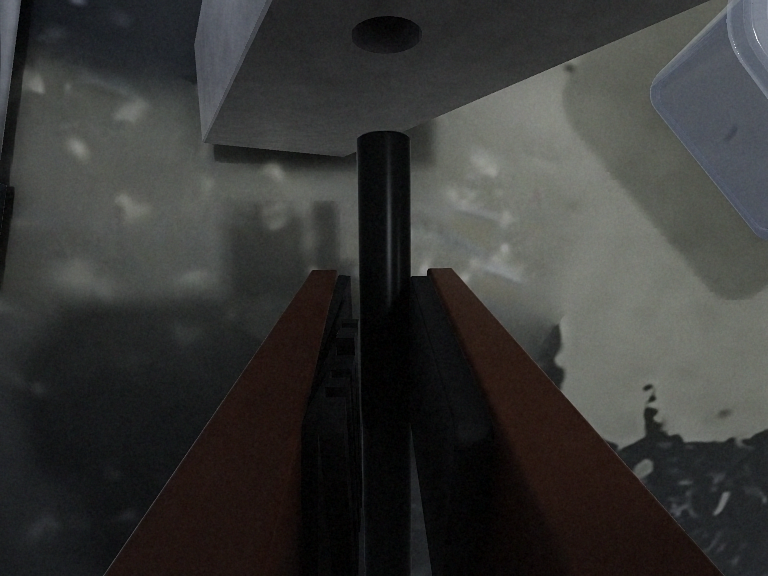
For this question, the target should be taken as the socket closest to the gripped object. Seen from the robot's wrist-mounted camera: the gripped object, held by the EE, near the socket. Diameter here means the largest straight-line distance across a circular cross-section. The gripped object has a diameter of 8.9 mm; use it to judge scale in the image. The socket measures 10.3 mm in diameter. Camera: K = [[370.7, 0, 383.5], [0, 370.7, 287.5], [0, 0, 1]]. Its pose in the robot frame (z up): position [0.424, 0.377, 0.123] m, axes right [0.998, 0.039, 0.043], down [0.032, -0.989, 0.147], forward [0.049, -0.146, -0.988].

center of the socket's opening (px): (386, 36)
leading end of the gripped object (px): (383, 137)
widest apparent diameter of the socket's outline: 71 px
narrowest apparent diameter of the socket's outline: 37 px
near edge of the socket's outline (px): (386, 15)
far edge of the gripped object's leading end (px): (383, 144)
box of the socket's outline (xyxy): [350, 16, 422, 53]
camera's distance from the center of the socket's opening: 6.5 cm
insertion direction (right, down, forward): [-0.01, -0.99, -0.15]
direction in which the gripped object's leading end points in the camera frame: [-0.01, -0.99, -0.12]
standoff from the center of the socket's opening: 12.4 mm
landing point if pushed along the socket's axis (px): (382, 55)
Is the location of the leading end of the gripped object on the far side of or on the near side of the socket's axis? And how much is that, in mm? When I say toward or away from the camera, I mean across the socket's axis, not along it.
5.9 mm to the far side
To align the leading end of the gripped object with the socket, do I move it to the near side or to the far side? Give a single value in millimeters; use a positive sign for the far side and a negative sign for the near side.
-5.9
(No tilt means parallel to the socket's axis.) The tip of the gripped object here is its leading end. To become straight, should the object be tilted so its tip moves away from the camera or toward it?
It should be tilted so its tip moves toward the camera.
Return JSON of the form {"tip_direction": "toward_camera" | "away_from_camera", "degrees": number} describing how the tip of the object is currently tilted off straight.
{"tip_direction": "away_from_camera", "degrees": 2}
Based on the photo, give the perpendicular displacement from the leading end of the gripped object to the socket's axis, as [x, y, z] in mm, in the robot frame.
[0.4, 0.0, 5.9]
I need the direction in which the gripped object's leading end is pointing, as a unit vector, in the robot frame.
[-0.05, 1.00, -0.03]
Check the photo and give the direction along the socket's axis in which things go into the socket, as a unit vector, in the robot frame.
[-0.05, 1.00, 0.00]
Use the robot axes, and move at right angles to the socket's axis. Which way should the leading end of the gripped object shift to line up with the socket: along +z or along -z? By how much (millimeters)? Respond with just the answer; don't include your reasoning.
5.9 mm +z
